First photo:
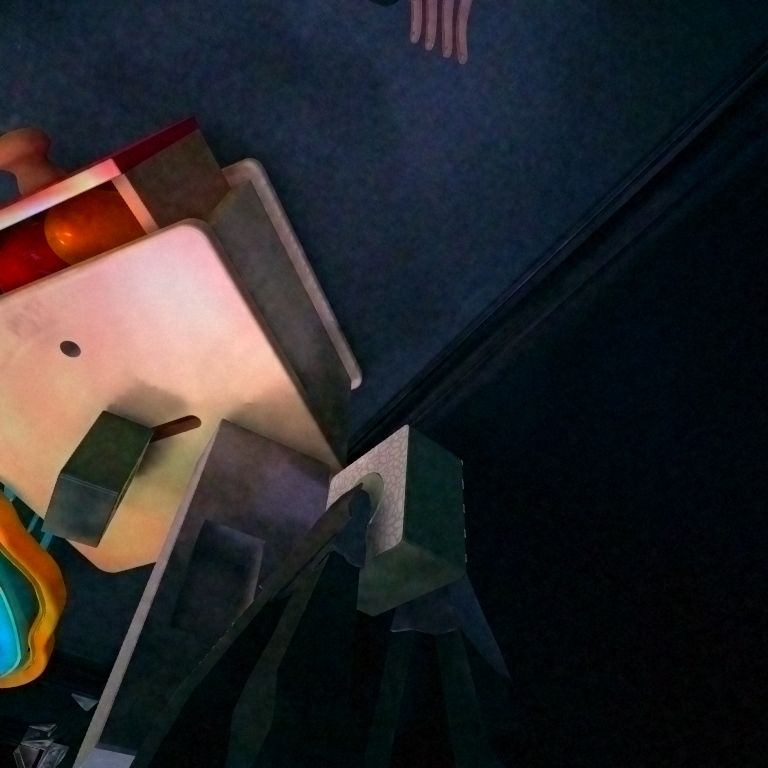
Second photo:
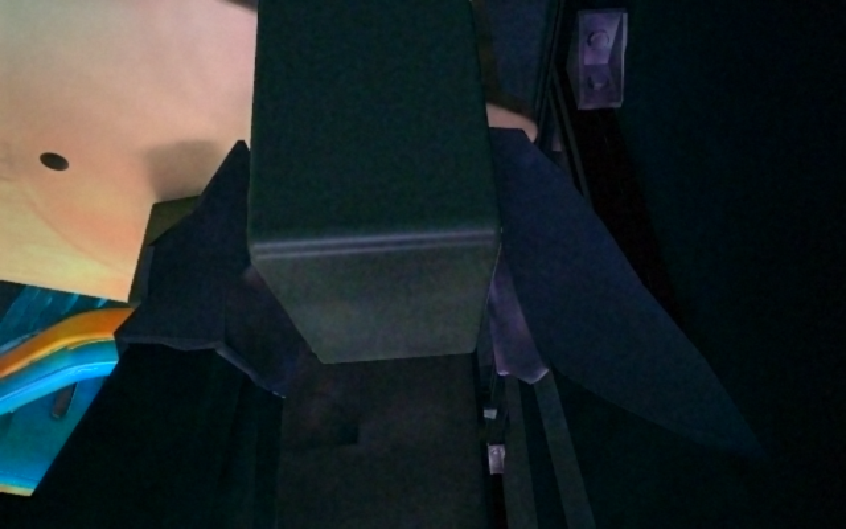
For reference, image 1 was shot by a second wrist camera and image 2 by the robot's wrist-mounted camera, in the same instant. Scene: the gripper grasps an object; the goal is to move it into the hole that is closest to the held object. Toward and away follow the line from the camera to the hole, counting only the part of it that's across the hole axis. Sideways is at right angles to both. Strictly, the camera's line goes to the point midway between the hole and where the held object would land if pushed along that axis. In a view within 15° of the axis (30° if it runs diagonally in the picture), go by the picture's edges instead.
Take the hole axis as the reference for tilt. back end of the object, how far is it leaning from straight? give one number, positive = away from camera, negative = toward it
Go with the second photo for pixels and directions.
-12°

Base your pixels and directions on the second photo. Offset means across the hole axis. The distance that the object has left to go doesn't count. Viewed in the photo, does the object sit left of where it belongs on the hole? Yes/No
No

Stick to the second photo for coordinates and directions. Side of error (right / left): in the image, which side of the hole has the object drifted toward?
Right

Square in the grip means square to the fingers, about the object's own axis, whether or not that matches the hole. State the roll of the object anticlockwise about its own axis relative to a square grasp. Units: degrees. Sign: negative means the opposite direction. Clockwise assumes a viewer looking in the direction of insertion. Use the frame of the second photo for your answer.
1
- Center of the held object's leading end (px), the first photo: [350, 544]
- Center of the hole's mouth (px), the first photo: [222, 578]
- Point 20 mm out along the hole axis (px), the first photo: [247, 544]
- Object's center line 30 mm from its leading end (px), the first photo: [417, 504]
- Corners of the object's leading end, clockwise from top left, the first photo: [331, 478], [381, 506], [371, 618], [309, 591]
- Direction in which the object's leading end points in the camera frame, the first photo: [-0.64, 0.53, 0.56]
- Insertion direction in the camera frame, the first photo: [-0.53, 0.70, 0.48]
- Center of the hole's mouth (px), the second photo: [306, 356]
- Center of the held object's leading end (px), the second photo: [391, 240]
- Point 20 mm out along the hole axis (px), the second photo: [269, 311]
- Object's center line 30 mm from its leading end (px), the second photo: [374, 113]
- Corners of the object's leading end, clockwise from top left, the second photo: [322, 143], [450, 135], [474, 355], [322, 366]
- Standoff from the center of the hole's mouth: 36.7 mm
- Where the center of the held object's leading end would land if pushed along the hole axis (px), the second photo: [430, 343]
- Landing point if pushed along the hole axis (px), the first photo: [295, 604]

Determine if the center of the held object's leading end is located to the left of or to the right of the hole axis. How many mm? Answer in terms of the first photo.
Right, 23.8 mm
